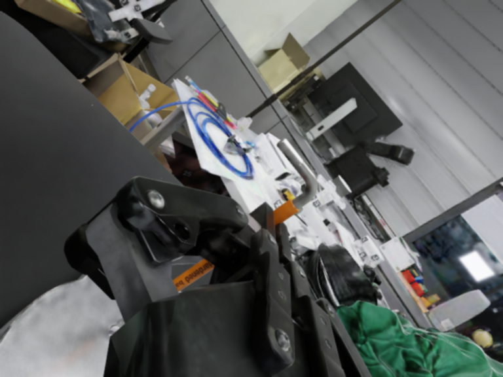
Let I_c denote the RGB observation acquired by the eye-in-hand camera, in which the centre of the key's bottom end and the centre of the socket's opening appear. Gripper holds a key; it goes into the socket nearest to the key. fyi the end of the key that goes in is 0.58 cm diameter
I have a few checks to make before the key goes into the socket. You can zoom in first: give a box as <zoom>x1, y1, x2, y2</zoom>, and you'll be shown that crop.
<zoom>50, 277, 150, 377</zoom>
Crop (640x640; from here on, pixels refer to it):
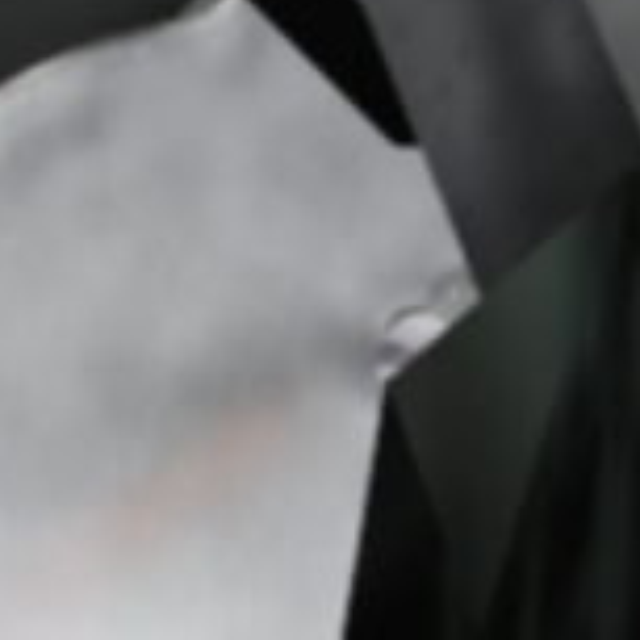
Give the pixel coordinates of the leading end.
(443, 303)
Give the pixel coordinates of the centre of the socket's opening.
(432, 368)
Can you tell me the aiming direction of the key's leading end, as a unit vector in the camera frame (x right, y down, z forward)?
[-0.76, 0.56, 0.32]
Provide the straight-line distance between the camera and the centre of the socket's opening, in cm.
25.5 cm
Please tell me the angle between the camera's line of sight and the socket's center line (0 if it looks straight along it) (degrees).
44 degrees
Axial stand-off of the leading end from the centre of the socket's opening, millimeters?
5 mm
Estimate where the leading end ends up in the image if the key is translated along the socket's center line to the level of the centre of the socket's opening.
(408, 328)
